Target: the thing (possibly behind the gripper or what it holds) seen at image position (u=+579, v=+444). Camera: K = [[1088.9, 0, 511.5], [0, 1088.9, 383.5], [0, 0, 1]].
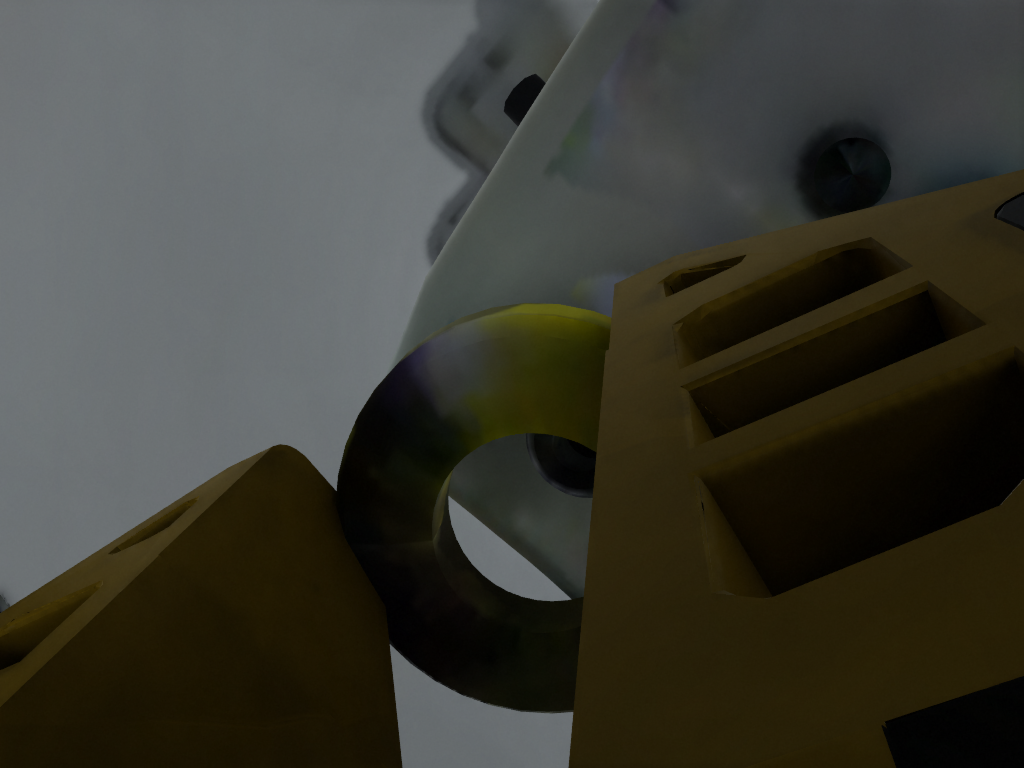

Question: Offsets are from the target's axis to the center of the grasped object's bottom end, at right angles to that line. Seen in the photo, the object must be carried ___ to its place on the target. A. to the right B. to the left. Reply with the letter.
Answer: A
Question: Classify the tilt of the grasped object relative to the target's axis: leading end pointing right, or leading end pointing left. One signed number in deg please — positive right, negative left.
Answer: -5
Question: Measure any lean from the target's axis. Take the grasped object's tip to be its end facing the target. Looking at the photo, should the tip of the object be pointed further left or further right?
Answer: It should be pointed further right.
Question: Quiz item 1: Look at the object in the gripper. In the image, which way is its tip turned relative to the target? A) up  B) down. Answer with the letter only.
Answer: A
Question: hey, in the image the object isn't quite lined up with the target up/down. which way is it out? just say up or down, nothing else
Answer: down
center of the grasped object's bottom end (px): (541, 507)
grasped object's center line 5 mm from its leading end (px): (534, 533)
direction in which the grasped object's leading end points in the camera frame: [0.14, -0.32, 0.94]
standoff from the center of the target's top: 15.3 mm
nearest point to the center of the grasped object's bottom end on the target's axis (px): (549, 483)
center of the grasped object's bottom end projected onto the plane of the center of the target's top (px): (572, 465)
